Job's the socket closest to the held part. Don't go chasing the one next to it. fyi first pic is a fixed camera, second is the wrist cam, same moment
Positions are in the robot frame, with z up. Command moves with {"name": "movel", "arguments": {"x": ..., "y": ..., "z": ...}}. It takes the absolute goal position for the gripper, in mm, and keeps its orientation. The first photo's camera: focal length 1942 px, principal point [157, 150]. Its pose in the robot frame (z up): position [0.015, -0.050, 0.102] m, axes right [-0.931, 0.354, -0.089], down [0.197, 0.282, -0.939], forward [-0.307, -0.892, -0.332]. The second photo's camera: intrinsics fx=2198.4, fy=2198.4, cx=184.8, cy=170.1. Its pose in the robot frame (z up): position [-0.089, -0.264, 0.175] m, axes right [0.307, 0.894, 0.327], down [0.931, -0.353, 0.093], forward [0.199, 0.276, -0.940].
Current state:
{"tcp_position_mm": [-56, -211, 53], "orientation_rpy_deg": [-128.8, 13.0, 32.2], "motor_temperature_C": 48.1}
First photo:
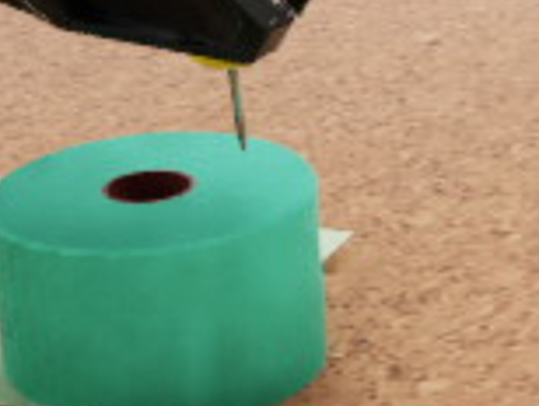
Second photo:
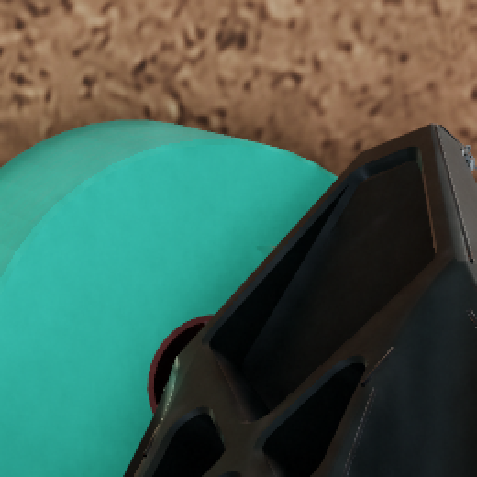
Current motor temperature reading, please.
48.1 C
